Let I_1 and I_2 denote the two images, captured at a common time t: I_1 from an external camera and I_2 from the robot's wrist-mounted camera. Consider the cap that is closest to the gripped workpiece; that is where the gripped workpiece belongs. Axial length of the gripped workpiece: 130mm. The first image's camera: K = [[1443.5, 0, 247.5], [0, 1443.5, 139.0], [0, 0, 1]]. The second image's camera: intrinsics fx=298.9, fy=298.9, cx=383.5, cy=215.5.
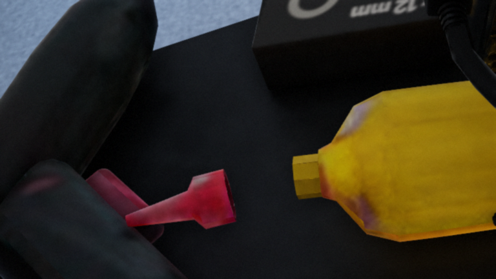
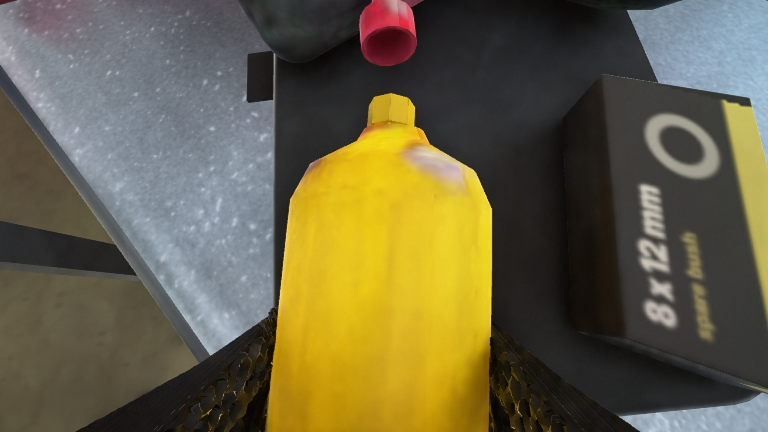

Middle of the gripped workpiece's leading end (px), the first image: (295, 178)
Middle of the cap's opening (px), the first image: (229, 195)
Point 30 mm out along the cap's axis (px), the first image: (311, 176)
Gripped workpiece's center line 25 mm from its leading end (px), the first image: (365, 169)
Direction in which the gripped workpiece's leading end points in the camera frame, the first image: [-0.98, 0.12, 0.15]
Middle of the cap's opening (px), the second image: (388, 47)
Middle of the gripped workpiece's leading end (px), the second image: (391, 106)
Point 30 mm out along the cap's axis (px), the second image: (394, 124)
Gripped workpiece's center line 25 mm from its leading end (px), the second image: (386, 178)
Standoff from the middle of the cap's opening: 24.6 mm
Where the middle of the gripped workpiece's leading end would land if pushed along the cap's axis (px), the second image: (387, 43)
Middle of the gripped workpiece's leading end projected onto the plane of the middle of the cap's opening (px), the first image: (228, 193)
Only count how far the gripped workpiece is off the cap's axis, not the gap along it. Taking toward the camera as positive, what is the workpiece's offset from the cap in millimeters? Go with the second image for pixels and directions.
1.9 mm
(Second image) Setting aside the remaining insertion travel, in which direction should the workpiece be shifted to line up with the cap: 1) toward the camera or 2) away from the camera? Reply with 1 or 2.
2
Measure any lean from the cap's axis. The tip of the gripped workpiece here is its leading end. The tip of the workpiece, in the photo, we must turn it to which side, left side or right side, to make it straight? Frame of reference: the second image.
left
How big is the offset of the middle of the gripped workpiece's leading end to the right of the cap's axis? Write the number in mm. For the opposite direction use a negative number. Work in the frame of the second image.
-0.5
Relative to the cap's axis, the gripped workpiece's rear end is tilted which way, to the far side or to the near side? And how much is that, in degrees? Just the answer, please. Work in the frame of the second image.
0 deg
